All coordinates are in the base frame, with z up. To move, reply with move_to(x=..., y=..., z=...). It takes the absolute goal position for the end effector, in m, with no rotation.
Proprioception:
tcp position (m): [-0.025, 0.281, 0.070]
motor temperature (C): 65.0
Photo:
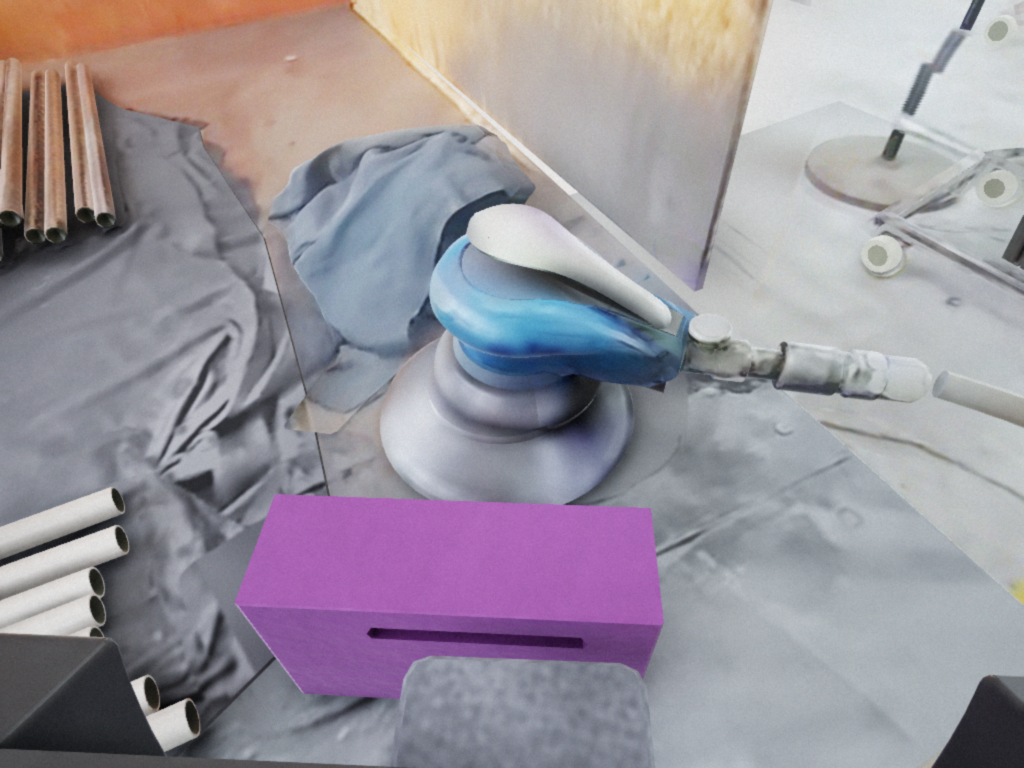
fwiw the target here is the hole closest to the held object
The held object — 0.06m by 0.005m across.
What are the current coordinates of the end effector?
[-0.025, 0.281, 0.070]
